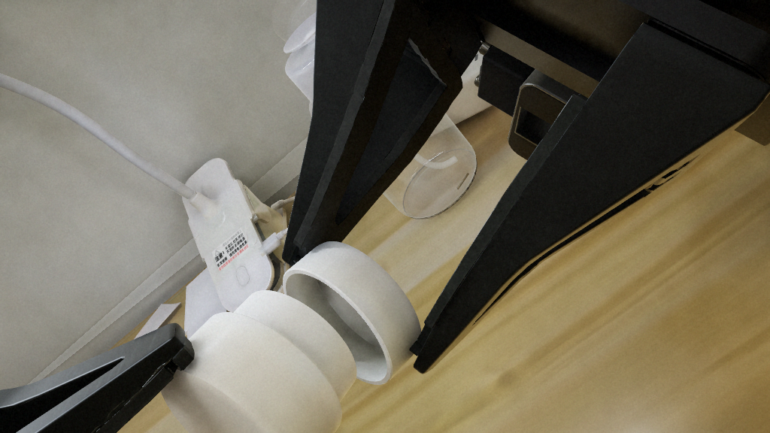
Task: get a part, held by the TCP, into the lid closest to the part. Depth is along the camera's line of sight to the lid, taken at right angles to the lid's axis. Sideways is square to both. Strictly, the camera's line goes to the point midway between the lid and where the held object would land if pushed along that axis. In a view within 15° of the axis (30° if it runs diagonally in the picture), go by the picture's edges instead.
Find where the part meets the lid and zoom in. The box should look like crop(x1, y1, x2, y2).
crop(90, 83, 440, 433)
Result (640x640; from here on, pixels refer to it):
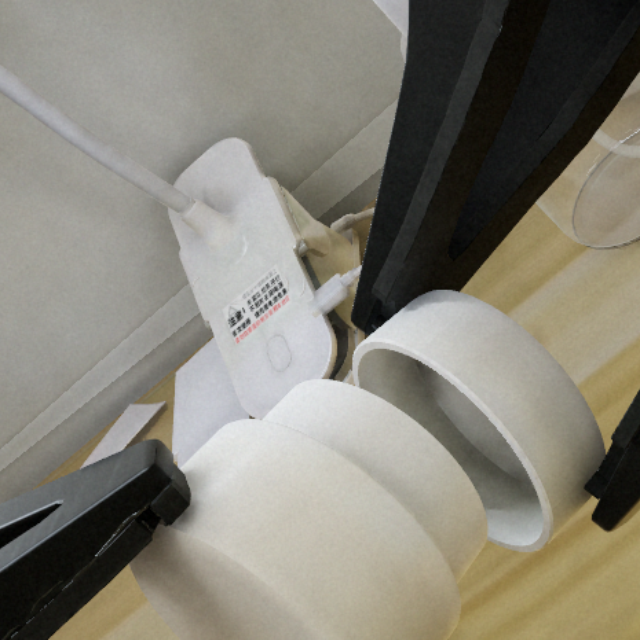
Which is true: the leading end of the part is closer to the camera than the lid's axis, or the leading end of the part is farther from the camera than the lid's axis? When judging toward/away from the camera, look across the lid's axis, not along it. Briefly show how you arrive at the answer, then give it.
Leading end at [382, 473], lid at [446, 449]
Gap along the axis ≈ 8.8 mm
Pushed straight in, it lands at [435, 425]
Its miss has a component of 8.1 px closer to the camera
Scale that way ≈ 3.06 px/mm
Offset = 8.1 / 3.06 = 2.6 mm
Answer: Closer
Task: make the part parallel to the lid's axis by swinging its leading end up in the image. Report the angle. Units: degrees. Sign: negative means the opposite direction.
-7
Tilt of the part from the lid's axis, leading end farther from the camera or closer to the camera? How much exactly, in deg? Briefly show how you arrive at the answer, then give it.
If it were straight, the part would be seen about 72° from end-on
It's seen about 64° from end-on
Its back end leans 72 - 64 = 8° closer to the camera, so its leading end points farther from the camera
Answer: Farther, 8 deg
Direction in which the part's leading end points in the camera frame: [0.50, -0.57, 0.65]
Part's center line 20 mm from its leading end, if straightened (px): [248, 598]
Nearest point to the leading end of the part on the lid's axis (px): [395, 497]
